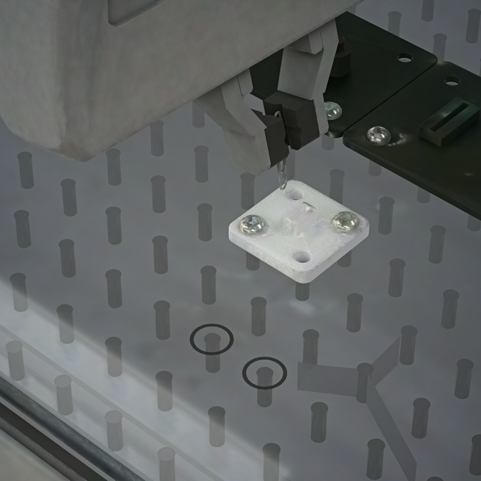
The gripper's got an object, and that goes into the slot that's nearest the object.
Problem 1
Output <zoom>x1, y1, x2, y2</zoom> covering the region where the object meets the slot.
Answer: <zoom>230, 140, 330, 240</zoom>
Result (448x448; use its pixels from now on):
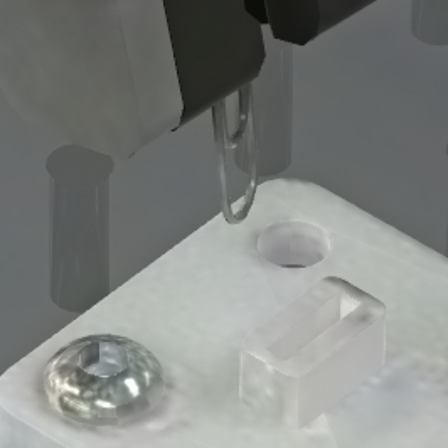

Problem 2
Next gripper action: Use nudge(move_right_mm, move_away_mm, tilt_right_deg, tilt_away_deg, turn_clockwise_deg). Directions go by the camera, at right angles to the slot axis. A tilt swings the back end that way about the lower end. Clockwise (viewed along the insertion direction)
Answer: nudge(6.1, -6.7, 5, -5, 21)
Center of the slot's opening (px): (313,324)
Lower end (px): (243,217)
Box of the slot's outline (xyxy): [265, 290, 361, 359]
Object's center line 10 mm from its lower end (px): (234,119)
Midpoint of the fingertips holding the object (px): (231,62)
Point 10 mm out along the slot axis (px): (316,234)
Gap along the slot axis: 5.9 mm
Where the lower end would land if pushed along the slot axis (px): (242,270)
